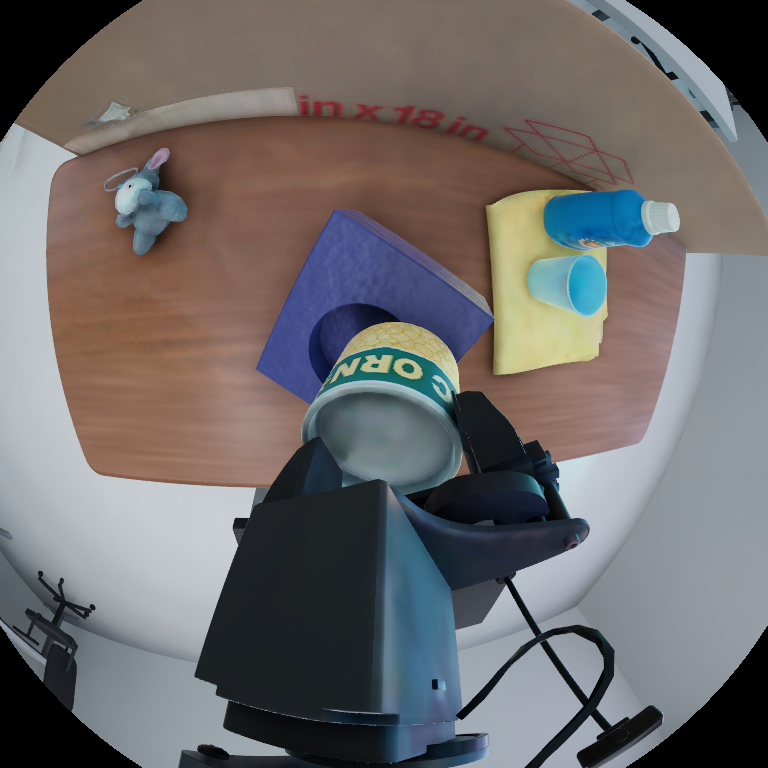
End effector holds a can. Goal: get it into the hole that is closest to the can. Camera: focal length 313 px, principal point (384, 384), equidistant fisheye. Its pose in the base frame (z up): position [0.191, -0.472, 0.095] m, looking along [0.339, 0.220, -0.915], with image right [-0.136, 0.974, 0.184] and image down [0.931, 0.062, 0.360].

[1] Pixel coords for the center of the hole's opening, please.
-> (361, 357)
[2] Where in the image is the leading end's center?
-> (398, 377)
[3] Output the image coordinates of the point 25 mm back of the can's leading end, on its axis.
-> (391, 405)
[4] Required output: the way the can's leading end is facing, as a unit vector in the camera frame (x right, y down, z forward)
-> [0.16, -0.54, 0.83]
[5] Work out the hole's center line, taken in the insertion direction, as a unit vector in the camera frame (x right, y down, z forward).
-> [0.17, -0.51, 0.84]
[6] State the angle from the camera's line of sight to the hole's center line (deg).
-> 30
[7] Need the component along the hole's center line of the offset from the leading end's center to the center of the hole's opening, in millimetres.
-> 16
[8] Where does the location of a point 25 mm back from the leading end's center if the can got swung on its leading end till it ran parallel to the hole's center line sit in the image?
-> (391, 403)
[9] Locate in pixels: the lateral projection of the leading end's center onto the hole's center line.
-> (354, 370)
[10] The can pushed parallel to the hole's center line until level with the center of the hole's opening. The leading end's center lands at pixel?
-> (401, 363)
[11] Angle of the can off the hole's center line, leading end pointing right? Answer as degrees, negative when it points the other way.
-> -1
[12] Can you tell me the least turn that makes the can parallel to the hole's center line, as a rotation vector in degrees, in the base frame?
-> [0, -2, -1]
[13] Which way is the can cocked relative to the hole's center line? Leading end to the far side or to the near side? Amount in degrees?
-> 2° to the near side
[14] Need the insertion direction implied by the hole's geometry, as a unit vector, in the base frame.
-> [-0.21, 0.32, -0.92]
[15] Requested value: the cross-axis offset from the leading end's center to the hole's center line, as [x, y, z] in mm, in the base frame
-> [0.6, -23.0, -8.0]
